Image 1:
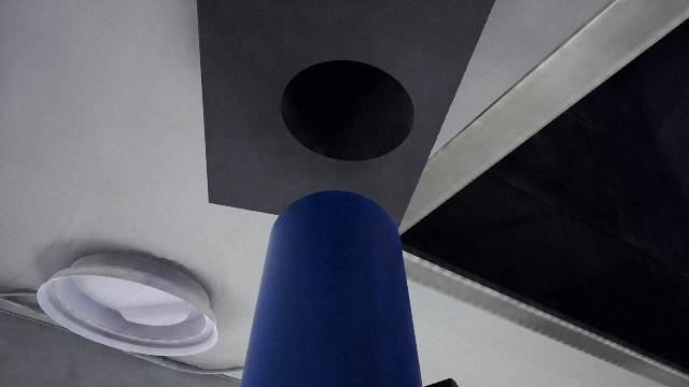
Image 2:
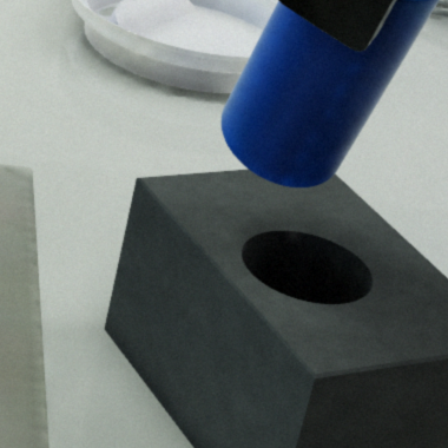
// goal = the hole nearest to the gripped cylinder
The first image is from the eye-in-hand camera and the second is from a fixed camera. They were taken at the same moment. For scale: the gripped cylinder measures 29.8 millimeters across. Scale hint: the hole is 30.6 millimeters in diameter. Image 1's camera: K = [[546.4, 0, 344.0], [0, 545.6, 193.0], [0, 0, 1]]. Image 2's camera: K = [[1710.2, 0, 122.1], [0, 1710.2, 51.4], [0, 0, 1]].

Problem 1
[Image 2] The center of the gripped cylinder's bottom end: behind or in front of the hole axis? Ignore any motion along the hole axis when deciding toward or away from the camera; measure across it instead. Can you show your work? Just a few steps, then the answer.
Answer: Image 2: leading end at (280, 137), hole at (307, 266)
Image 1: leading end at (334, 246), hole at (346, 115)
Let g be the gap along the axis, d the offset away from image 2's camera, and s the offset to the right in image 2
s ≈ -13.1 mm
In image 2 it looks 26.6 mm out along the axis: 0.87 g + 0.49 d + 0.01 s = 26.6
In image 1 it looks 1.5 mm across the axis (right is positive): -0.67 d - 0.75 s = 1.5
Solving: g = 23.7 mm, d = 12.4 mm
Answer: Behind
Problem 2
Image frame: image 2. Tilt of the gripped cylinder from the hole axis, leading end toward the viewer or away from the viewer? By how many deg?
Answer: 19° away
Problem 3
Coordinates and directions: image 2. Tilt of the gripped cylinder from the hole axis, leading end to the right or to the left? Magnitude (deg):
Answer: 11° left
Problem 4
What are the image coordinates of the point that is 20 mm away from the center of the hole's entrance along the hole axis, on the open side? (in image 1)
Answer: (337, 182)
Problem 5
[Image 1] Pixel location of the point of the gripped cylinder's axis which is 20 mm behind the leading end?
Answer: (333, 306)
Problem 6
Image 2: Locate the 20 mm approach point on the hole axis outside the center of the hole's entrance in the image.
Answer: (327, 190)
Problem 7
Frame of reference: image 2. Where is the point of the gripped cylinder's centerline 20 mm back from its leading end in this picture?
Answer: (313, 80)
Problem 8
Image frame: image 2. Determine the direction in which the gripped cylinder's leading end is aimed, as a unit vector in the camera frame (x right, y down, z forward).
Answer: [-0.29, 0.67, 0.68]
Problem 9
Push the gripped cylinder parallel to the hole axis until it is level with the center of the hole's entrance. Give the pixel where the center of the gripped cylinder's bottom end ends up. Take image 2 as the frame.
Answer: (258, 226)
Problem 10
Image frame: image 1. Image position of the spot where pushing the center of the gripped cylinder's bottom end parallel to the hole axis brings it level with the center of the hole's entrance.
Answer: (345, 167)
